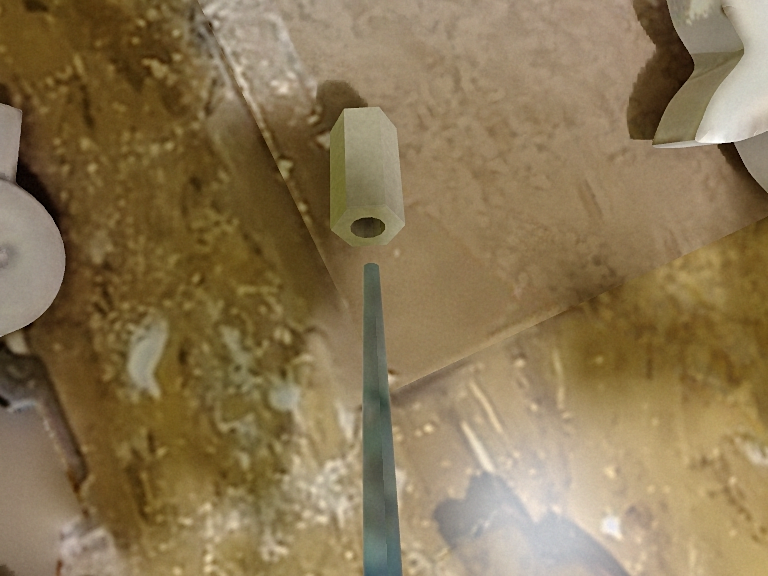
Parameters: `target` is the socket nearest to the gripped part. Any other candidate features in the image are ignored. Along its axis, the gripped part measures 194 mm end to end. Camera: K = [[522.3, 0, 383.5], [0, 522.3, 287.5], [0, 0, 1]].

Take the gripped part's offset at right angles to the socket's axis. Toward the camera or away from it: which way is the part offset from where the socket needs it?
Toward

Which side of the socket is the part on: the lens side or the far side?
the lens side

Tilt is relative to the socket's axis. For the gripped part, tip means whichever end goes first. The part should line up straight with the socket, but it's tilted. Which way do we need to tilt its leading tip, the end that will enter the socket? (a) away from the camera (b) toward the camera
b

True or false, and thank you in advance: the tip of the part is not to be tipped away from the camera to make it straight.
True
